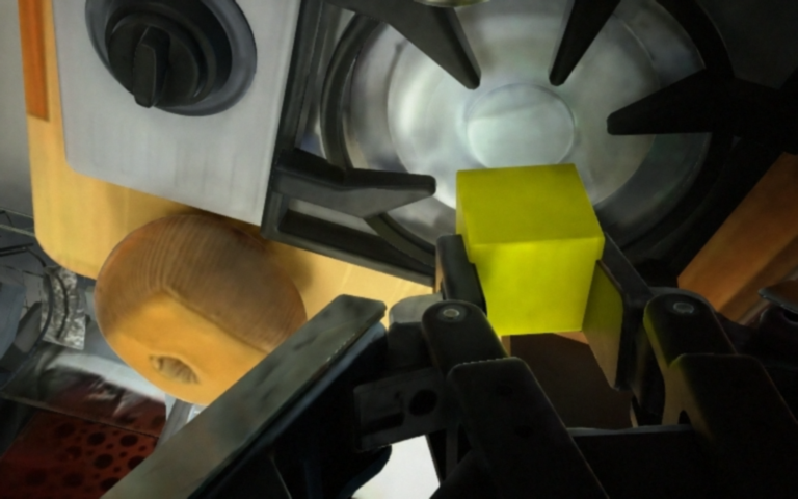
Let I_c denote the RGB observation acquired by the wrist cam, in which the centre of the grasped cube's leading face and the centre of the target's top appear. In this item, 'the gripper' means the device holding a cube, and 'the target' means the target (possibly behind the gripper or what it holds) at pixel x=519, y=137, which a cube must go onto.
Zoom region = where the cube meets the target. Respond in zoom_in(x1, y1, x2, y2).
zoom_in(400, 70, 700, 370)
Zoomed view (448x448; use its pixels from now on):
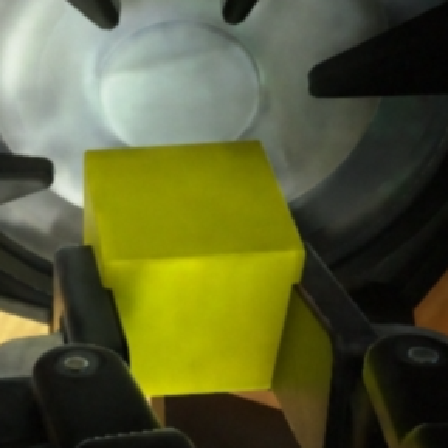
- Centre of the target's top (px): (178, 101)
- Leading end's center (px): (167, 212)
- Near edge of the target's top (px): (179, 33)
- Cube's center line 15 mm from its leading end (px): (182, 269)
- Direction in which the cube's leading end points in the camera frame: [-0.04, -0.66, 0.75]
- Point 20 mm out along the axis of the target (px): (177, 165)
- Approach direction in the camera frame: [0.13, -0.69, 0.72]
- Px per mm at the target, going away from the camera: 4.3
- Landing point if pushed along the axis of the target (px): (169, 110)
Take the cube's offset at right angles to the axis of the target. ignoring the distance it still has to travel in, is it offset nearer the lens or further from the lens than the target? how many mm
further from the lens, 2.1 mm
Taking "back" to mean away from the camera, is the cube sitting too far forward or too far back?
too far back
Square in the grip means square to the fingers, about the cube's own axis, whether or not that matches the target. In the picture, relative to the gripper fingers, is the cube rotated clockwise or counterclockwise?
It's rotated counterclockwise.
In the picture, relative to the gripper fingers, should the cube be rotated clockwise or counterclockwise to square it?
It should be rotated clockwise.
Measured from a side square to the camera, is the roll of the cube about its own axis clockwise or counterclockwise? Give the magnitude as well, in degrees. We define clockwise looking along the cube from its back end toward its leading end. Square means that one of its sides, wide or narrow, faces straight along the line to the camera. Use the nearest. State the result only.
Clockwise, 14°
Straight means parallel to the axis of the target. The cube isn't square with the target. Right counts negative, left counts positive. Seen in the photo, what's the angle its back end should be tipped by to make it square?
10°
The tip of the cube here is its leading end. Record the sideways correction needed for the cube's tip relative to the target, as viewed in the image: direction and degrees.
Right, 10°
